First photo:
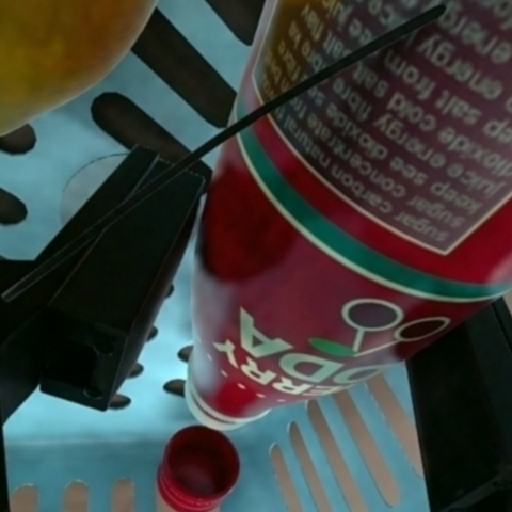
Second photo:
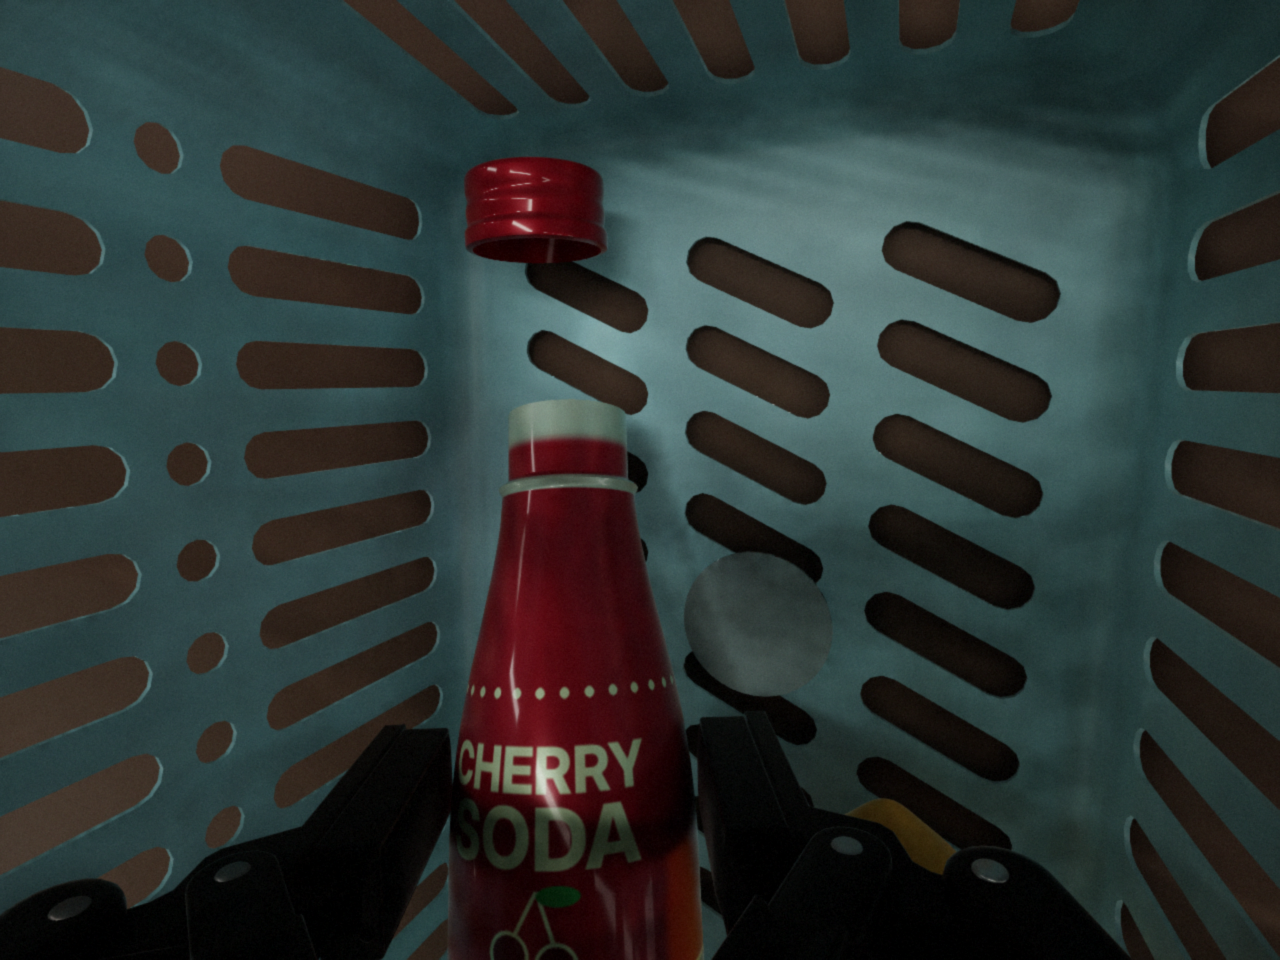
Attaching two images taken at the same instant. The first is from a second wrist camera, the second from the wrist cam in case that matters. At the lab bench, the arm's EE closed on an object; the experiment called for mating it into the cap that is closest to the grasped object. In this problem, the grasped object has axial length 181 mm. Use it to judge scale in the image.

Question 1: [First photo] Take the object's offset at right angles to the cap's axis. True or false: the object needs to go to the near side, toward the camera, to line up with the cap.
True
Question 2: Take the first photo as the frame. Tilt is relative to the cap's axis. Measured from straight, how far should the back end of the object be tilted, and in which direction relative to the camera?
18.1°, away from the camera
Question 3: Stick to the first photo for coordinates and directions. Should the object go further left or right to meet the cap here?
right
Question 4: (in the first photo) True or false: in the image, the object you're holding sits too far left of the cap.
True
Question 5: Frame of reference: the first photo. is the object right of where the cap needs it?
no
